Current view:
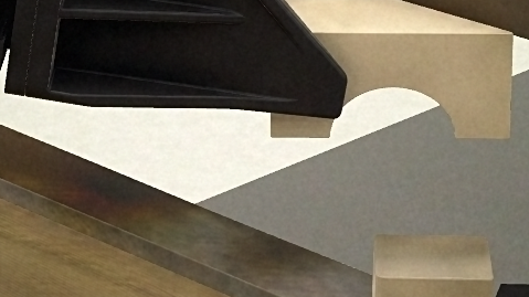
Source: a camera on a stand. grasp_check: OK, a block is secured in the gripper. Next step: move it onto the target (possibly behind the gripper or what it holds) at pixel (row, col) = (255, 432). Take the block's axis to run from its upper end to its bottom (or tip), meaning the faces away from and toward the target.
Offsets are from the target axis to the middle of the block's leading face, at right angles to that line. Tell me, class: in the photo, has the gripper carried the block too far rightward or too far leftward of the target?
It has carried it too far leftward.

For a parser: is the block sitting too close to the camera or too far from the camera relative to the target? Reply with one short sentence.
It is too far from the camera.

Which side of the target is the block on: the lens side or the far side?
the far side

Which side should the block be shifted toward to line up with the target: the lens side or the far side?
the lens side
